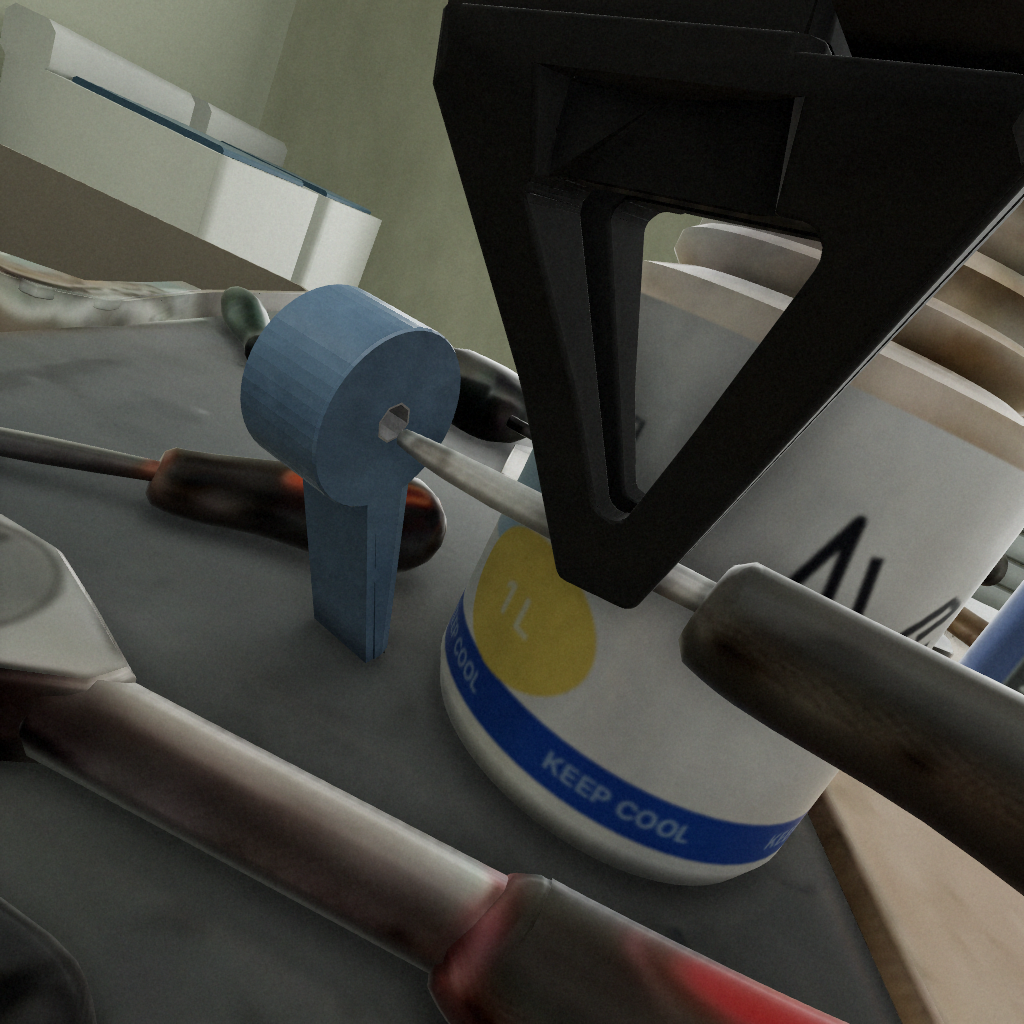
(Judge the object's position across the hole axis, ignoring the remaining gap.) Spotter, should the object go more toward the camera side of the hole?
No
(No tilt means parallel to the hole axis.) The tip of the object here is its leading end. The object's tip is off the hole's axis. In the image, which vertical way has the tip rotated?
Down
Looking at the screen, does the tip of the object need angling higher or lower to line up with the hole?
Higher
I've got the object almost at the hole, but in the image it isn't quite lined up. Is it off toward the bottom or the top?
bottom
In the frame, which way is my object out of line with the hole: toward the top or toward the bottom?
bottom
